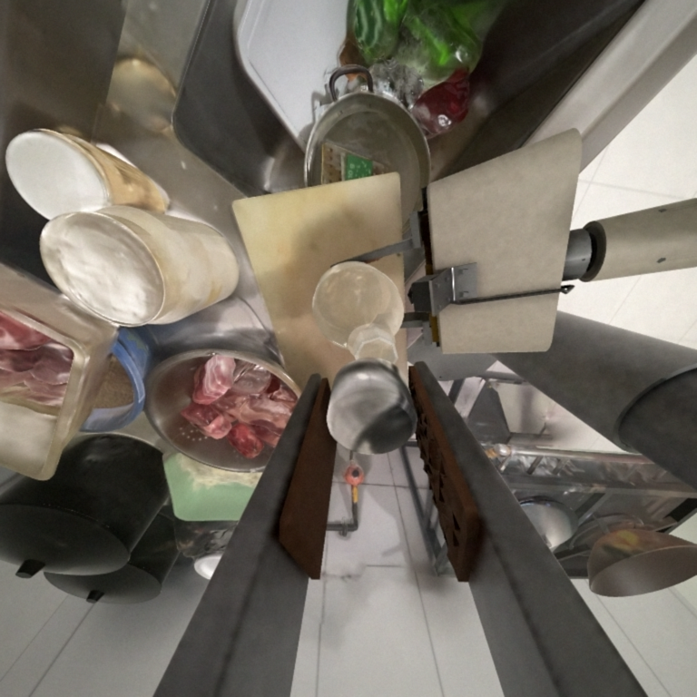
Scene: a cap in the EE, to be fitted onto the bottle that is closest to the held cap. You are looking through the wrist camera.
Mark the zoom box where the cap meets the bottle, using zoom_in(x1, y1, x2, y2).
zoom_in(280, 290, 470, 480)
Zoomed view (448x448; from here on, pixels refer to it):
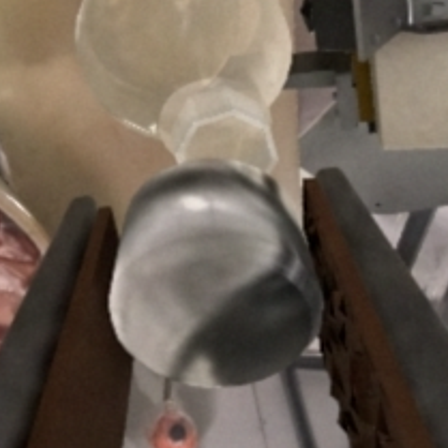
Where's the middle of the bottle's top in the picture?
x=227, y=158
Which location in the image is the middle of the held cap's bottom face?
x=210, y=232
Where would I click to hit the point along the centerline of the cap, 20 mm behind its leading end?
x=215, y=328
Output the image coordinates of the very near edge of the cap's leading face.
x=189, y=160
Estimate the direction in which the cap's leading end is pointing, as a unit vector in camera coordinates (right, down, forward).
[0.05, -0.49, 0.87]
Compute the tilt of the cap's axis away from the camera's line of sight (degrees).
40°
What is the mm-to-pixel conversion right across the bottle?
4.2
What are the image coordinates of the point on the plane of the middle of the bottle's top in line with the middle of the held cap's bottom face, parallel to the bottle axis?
x=193, y=143
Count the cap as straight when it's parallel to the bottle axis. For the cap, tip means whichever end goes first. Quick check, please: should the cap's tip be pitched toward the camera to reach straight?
No
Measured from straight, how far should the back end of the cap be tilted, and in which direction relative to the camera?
3°, toward the camera
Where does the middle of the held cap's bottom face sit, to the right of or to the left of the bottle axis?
left
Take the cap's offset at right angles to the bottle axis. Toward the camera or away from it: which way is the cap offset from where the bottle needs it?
Toward
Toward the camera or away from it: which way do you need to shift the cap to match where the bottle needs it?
Away
